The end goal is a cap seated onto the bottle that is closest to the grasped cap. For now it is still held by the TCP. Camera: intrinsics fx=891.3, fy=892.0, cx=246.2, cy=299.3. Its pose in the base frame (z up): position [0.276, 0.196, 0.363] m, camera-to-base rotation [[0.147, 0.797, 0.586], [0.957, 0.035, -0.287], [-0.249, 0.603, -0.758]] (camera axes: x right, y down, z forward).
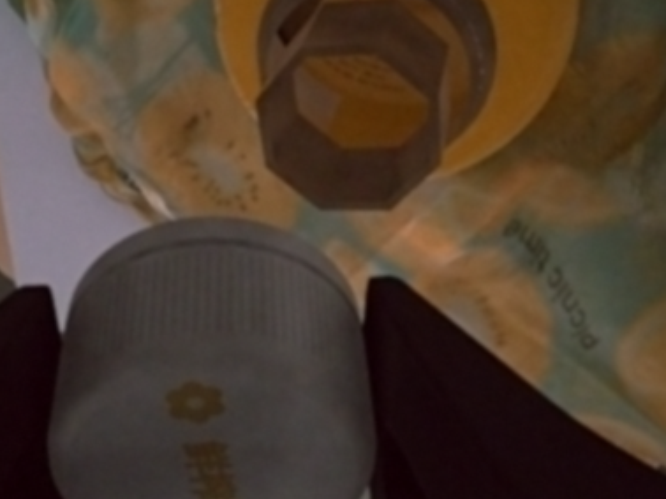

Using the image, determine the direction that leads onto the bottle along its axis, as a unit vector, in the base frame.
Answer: [0.00, 0.00, -1.00]

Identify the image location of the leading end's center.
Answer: x=214, y=333

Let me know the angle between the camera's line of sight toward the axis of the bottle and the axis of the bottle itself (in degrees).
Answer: 29°

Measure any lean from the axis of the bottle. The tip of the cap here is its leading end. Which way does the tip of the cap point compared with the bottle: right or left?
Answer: Left

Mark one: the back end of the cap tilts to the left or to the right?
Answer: right

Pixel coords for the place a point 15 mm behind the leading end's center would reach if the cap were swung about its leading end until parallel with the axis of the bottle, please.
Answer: x=170, y=434

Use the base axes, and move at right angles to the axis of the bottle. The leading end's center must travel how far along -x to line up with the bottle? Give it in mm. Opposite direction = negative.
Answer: 4.9

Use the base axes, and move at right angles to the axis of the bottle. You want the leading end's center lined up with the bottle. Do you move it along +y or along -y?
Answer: +y

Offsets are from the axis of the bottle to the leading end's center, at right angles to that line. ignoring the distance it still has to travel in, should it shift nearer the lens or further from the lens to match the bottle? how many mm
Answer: nearer the lens, 8.2 mm

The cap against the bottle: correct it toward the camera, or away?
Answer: toward the camera

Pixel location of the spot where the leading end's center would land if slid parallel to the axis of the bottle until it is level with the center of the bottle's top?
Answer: x=288, y=166

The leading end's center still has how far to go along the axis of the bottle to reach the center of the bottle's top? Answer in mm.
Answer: 36.6 mm

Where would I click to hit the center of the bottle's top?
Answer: x=347, y=132

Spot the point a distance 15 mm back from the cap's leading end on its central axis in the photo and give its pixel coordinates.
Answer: x=213, y=441

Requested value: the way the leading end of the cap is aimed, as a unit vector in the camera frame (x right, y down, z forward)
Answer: [-0.02, -0.64, 0.77]

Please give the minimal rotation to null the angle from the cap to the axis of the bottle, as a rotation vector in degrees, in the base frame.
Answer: [15, -4, 0]

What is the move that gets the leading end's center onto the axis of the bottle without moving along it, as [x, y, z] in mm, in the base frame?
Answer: [-4.9, 8.7, 0.0]
